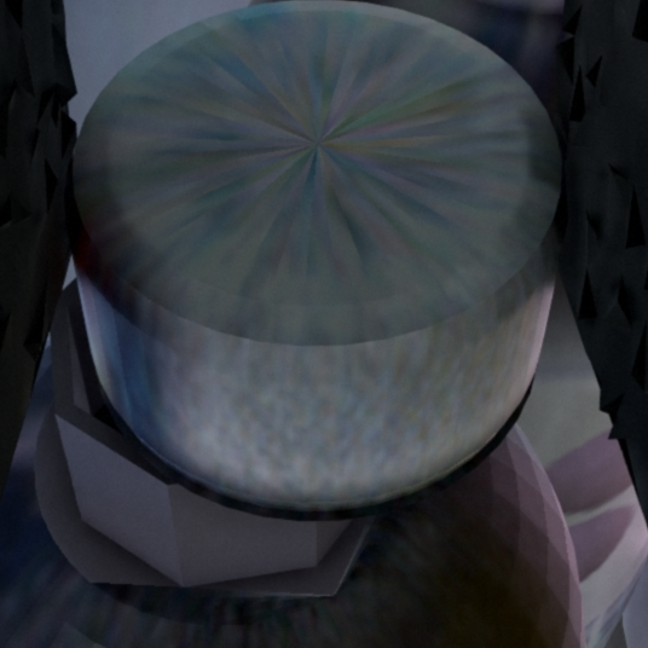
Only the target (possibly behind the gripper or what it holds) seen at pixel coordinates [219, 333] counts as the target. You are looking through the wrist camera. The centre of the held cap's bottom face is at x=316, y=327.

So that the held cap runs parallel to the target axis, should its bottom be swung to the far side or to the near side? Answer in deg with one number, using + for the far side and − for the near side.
0
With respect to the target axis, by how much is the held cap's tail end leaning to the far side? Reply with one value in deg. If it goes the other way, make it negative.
0
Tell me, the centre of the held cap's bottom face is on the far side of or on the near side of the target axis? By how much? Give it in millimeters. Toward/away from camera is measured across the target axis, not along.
near side, 2 mm
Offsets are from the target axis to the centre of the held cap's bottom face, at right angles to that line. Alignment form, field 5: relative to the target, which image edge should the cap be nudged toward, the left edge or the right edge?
Left edge
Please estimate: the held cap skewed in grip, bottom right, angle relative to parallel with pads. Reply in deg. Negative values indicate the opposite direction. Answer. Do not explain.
1
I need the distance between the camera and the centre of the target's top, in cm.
10.4 cm
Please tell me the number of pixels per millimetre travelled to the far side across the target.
10.6
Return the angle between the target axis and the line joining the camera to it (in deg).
38°
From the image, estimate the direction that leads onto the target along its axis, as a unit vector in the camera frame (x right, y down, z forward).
[-0.01, 0.65, 0.76]
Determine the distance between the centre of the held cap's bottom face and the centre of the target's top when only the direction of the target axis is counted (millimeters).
3 mm
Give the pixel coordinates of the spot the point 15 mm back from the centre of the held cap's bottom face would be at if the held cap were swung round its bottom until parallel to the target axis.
x=315, y=182
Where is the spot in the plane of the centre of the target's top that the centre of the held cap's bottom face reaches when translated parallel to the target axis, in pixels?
x=316, y=351
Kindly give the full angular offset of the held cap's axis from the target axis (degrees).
0°
